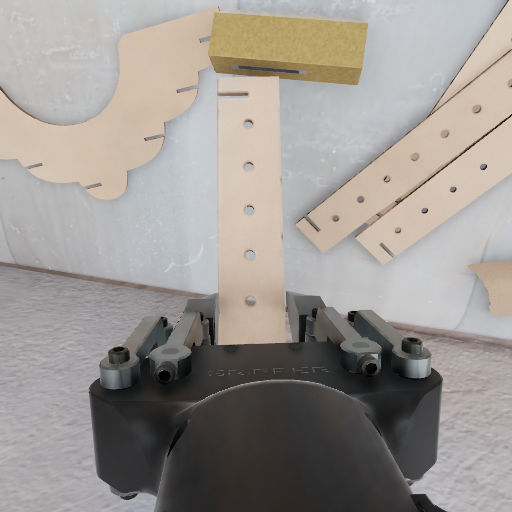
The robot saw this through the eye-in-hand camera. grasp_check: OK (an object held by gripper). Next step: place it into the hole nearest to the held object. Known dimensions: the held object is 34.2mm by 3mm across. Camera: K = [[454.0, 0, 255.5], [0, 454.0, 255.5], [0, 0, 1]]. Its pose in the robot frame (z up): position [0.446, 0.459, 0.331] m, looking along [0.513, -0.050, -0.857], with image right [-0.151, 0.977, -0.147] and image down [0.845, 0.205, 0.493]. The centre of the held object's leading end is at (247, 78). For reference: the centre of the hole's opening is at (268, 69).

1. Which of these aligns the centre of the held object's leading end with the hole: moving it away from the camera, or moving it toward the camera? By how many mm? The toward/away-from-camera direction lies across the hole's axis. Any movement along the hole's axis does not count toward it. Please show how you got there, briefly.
Leading end at (247, 78), hole at (268, 69)
Gap along the axis ≈ 8.7 mm
Pushed straight in, it lands at (250, 63)
Its miss has a component of 3.0 px toward the camera
Scale that way ≈ 0.85 px/mm
Offset = 3.0 / 0.85 = 3.5 mm
Answer: 3.5 mm away
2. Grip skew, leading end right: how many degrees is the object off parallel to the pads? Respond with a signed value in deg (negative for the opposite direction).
+1
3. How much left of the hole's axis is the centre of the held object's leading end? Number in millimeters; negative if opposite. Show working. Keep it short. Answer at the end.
Leading end at (247, 78), hole at (268, 69)
Gap along the axis ≈ 8.7 mm
Pushed straight in, it lands at (250, 63)
Its miss has a component of 18.9 px left
Scale that way ≈ 1.78 px/mm
Offset = 18.9 / 1.78 = 10.6 mm
Answer: +10.6
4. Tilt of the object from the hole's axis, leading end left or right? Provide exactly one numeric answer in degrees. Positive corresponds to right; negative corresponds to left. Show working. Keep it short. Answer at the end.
Leading end at (247, 78)
50 mm back along its center line: (249, 164)
If it were straight, that would be at (234, 166)
The difference has a component of 14.1 px right
At about 1.84 px/mm, that's 14.1 / 1.84 = 7.7 mm
Its tail end leans asin(7.7 / 50) = 9° that way, so its leading end points left
Answer: -9
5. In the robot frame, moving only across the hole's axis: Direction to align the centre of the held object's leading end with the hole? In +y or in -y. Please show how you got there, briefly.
Move right ≈ 10.6 mm, along [0.00, 0.99, -0.12]
Move away from the camera ≈ 3.6 mm, along [0.57, -0.10, -0.82]
y: 10.6 × 0.99 + 3.6 × -0.1 = 10.1 mm
Answer: +y
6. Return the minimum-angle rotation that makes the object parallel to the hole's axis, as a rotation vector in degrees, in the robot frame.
[5, 5, -8]
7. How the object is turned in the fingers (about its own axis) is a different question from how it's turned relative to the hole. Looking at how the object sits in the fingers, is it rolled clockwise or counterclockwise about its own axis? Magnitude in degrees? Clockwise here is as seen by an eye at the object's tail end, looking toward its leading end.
3° counterclockwise
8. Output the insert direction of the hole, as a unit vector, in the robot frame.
[-0.82, -0.07, -0.56]
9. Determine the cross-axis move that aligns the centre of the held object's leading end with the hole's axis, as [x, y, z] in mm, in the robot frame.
[2.0, 10.2, -4.2]
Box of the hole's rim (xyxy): [237, 65, 299, 73]
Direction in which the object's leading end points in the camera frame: [-0.02, -0.99, 0.15]
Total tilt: 10°
